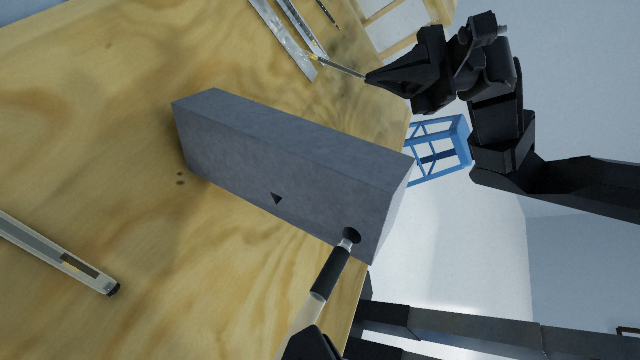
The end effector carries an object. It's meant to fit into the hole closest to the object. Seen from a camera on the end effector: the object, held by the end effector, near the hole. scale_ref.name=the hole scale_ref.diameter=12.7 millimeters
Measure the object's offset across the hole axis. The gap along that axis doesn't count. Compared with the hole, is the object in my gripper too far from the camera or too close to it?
It's too far from the camera.
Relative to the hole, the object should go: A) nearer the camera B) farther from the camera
A
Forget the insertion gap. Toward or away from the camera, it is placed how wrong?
Too far away from the camera
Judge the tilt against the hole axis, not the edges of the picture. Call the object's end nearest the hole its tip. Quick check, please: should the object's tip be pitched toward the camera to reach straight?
No
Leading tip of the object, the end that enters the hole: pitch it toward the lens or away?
Away
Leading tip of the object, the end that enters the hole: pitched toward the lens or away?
Toward the lens
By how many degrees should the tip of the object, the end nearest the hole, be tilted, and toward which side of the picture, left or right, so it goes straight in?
6° to the right
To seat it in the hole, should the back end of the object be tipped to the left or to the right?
left
